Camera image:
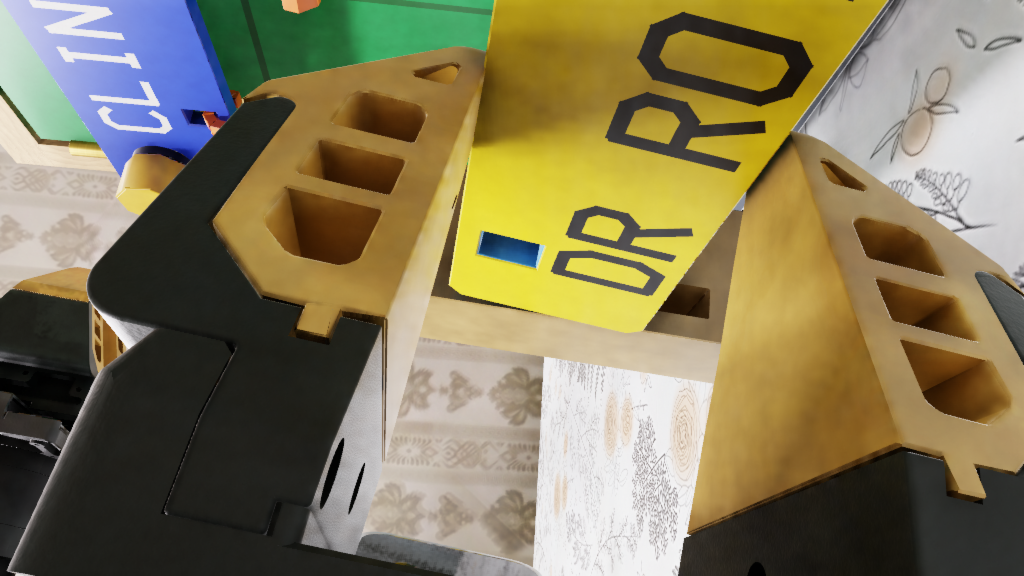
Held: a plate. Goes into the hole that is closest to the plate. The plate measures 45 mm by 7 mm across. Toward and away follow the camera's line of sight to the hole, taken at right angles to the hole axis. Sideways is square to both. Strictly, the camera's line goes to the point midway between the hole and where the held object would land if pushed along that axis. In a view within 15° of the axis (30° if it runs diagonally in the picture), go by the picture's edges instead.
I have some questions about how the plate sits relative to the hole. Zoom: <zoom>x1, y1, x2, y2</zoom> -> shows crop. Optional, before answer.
<zoom>230, 0, 740, 510</zoom>
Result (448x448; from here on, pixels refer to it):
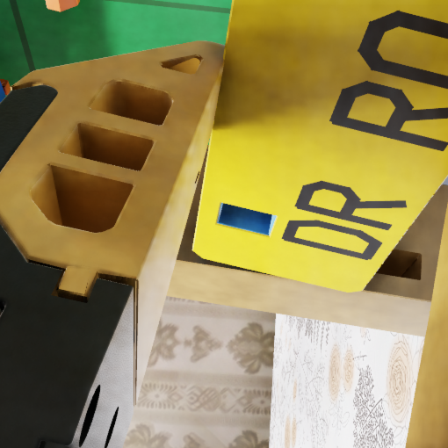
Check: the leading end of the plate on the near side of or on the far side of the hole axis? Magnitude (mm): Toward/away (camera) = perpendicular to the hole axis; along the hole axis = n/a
12.3 mm to the near side
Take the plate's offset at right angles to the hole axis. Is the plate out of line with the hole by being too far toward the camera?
Yes
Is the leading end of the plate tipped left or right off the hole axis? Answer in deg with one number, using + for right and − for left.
-1
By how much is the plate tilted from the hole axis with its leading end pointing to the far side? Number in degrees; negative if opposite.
-5
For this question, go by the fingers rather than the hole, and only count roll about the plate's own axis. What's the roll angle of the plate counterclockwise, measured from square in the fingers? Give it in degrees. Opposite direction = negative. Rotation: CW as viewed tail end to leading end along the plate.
0
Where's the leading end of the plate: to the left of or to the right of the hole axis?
left
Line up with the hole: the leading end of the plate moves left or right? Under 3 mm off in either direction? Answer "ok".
right
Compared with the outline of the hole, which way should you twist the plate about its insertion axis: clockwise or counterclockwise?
Twist it counterclockwise.
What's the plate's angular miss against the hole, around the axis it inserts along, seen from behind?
4 degrees clockwise
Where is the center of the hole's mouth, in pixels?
(338, 253)
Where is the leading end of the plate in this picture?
(277, 264)
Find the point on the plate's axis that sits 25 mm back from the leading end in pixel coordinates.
(298, 217)
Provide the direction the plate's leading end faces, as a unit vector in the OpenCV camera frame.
[-0.15, 0.45, 0.88]
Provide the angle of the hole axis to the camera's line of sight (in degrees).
26
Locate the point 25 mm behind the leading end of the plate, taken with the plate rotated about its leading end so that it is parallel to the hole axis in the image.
(293, 223)
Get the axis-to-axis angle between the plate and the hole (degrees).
5
